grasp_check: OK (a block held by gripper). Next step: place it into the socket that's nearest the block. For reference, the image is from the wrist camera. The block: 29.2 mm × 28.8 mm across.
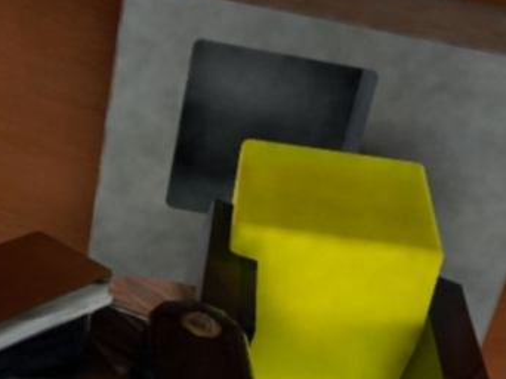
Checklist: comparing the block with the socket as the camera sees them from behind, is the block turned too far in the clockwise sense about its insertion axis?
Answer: No

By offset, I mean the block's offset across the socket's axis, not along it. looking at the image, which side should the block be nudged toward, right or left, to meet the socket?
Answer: left

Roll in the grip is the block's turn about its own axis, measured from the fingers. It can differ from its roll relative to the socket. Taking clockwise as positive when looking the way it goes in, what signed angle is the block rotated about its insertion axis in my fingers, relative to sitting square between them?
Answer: -11.4°

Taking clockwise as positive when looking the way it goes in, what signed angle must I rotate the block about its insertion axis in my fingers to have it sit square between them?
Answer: 11.4°

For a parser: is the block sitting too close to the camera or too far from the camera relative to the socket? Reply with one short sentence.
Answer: It is too far from the camera.

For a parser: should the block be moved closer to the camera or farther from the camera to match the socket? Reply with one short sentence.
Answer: It should be moved closer to the camera.

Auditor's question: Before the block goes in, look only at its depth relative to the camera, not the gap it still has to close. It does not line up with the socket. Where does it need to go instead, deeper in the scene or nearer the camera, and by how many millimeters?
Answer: Nearer the camera, 11.8 mm
